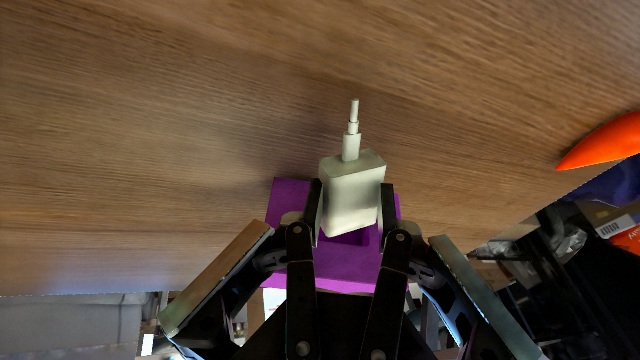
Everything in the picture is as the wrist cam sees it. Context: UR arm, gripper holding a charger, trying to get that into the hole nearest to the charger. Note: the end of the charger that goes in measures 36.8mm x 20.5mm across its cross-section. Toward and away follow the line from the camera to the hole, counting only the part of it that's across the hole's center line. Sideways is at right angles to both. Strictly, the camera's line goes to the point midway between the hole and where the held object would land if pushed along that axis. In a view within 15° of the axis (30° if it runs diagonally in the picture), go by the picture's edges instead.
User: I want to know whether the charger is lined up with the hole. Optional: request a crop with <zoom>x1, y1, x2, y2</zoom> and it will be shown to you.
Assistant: <zoom>270, 110, 480, 320</zoom>
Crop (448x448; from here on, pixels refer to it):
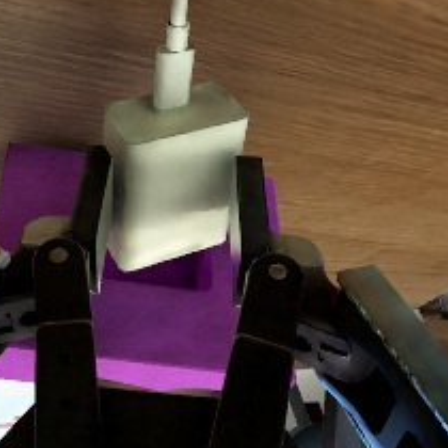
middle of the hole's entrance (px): (156, 256)
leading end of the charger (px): (160, 255)
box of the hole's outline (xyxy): [98, 221, 212, 292]
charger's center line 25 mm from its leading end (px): (166, 197)
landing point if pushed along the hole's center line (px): (156, 265)
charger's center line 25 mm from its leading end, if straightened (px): (177, 214)

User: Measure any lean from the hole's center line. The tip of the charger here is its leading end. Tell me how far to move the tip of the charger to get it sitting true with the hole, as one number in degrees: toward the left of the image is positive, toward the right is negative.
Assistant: 11°

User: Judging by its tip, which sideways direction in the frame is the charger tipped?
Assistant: Right

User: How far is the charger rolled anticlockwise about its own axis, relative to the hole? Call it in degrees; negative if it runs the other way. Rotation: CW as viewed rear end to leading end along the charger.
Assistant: 26

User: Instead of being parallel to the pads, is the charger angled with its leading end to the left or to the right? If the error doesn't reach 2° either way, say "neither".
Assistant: neither

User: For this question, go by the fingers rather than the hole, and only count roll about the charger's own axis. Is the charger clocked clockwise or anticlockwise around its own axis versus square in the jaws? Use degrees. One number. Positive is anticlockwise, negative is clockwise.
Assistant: 30

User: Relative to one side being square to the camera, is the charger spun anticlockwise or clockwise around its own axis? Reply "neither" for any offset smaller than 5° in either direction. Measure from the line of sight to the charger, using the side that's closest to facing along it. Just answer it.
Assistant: anticlockwise

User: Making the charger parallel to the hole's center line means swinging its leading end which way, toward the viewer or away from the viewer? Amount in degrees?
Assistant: 11° away

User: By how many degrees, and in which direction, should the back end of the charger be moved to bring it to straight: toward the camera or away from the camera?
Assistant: 11°, toward the camera

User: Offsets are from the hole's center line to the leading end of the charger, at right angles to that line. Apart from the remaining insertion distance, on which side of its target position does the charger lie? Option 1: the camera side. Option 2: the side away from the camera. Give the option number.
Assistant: 1

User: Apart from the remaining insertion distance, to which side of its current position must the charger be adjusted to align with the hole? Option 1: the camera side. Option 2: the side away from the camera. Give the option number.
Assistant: 2
